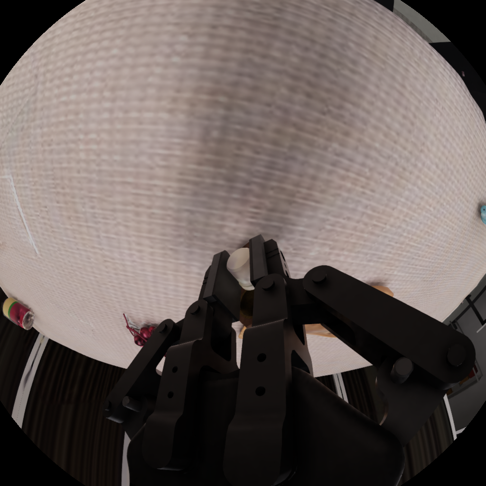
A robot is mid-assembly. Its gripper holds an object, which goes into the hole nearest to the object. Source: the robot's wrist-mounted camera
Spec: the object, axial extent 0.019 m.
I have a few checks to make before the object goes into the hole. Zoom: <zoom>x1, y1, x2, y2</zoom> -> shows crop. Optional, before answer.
<zoom>200, 240, 300, 340</zoom>
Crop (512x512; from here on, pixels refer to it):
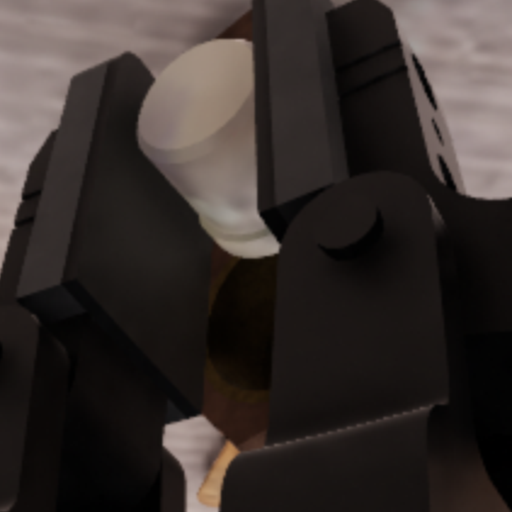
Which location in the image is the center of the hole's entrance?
[273, 308]
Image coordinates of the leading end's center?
[275, 194]
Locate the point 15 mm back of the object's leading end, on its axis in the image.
[213, 112]
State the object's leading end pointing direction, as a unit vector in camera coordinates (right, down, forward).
[0.48, 0.69, 0.55]
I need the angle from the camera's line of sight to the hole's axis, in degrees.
49°
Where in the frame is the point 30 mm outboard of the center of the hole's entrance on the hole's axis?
[97, 187]
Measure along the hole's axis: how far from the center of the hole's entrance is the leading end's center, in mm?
12 mm
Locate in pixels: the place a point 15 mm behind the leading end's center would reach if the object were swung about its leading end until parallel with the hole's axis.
[188, 125]
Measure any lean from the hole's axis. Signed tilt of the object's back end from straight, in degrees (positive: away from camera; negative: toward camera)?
-7°
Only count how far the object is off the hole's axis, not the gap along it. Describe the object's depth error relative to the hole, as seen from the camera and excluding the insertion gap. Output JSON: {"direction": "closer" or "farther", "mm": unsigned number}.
{"direction": "closer", "mm": 2}
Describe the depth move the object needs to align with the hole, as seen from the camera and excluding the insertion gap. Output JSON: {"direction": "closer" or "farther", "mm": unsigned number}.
{"direction": "farther", "mm": 2}
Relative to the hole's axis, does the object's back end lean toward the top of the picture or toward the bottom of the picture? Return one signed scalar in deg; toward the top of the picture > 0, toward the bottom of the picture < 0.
10
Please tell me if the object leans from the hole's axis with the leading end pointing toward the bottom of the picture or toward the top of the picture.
down
